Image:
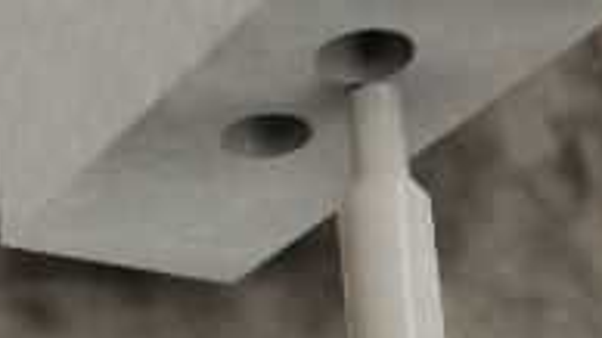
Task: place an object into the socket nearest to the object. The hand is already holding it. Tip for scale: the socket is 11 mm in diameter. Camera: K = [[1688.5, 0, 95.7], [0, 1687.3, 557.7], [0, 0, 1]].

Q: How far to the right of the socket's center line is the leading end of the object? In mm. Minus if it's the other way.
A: 0.6
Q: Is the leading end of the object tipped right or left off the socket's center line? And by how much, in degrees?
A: 1 degree right
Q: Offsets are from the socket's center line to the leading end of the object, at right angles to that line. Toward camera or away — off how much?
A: 6.2 mm away from the camera.
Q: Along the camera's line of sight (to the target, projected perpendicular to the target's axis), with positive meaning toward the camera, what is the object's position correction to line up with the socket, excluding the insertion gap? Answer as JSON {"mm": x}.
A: {"mm": 6.2}
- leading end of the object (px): (372, 96)
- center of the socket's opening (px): (363, 57)
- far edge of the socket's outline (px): (366, 82)
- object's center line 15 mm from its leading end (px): (384, 221)
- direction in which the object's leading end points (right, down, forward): [-0.05, -0.97, 0.23]
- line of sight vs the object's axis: 63 degrees
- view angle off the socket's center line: 60 degrees
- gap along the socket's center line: 1.5 mm
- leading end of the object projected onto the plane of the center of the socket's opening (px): (371, 84)
